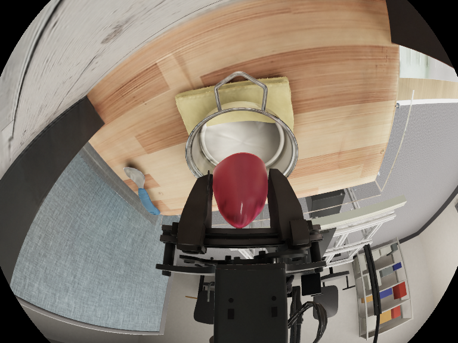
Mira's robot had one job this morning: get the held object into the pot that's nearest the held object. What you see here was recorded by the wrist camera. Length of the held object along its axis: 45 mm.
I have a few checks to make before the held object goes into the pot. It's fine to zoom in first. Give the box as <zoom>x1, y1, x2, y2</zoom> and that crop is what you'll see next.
<zoom>70, 20, 290, 240</zoom>
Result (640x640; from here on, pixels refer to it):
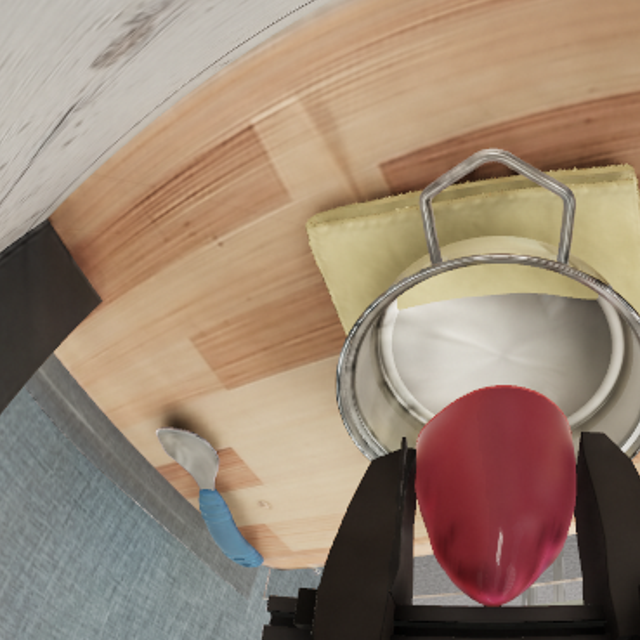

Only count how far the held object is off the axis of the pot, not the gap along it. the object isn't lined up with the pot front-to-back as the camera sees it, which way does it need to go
back, away from the camera

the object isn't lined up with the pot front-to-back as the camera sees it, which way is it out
forward, toward the camera

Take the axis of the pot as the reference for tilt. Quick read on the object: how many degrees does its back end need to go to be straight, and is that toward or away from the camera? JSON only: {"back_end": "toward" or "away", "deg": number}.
{"back_end": "toward", "deg": 7}

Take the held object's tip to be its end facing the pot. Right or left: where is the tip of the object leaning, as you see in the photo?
left

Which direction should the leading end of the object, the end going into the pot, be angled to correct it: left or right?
right

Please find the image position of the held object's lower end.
x=496, y=442

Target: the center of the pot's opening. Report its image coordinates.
x=497, y=410

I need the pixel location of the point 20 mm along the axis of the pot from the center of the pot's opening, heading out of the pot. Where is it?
x=495, y=459

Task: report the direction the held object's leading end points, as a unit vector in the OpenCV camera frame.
[0.01, -0.80, 0.60]

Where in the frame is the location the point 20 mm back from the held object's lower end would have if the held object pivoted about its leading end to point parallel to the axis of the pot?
x=494, y=503

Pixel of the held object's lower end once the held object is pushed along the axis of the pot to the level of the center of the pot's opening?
x=498, y=391
